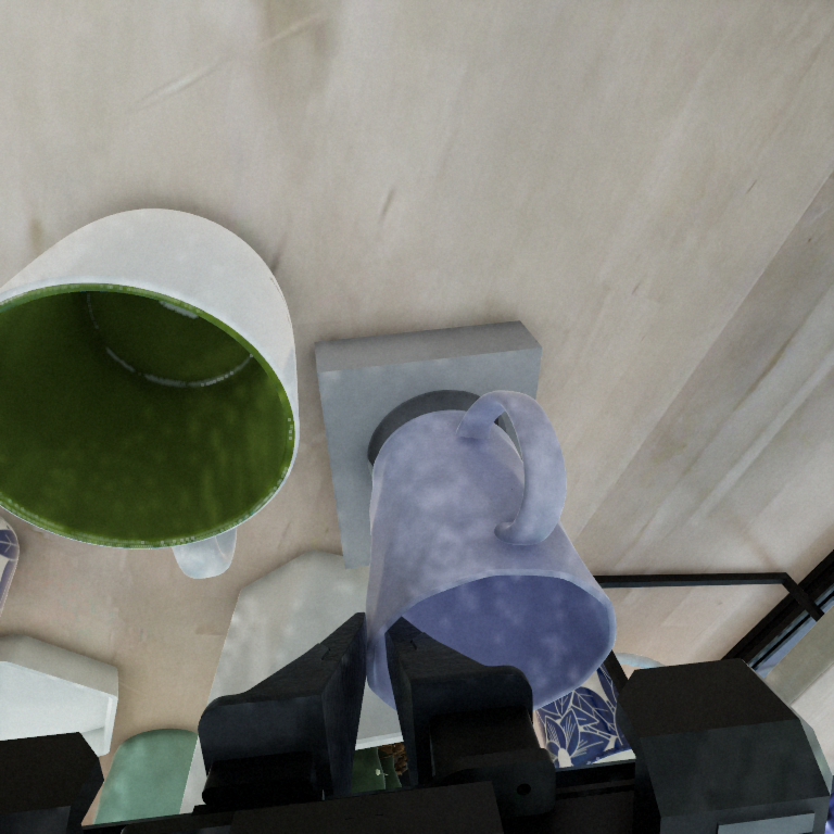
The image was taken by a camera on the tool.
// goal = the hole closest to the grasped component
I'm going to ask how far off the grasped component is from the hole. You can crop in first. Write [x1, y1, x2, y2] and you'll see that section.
[190, 250, 650, 710]
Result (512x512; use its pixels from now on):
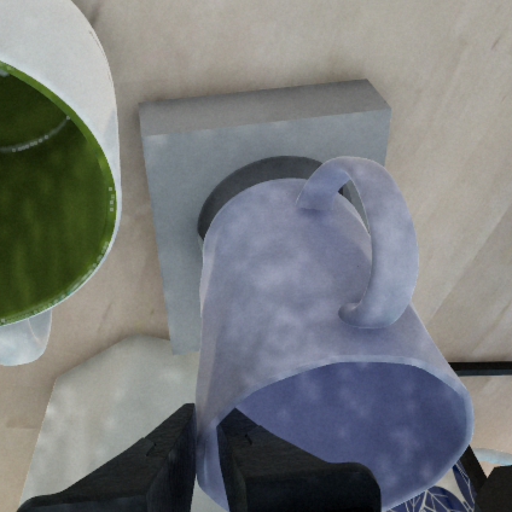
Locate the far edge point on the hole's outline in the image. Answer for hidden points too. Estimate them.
(295, 276)
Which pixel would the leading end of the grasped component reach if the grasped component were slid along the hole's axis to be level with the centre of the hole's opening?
(276, 225)
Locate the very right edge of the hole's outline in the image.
(350, 196)
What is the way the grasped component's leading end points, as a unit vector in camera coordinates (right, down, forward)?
[-0.12, -0.55, 0.83]
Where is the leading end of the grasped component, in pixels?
(282, 243)
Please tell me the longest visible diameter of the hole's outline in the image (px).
159 px
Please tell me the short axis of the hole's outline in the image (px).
121 px
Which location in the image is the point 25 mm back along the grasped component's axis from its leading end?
(292, 281)
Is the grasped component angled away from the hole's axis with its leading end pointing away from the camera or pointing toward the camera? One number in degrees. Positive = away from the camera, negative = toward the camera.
2.4
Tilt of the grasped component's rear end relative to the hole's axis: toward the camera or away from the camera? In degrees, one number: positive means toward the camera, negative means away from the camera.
2.4
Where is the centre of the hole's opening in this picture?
(276, 223)
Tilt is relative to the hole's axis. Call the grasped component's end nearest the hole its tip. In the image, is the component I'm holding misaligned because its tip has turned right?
Yes
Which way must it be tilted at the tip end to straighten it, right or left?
left
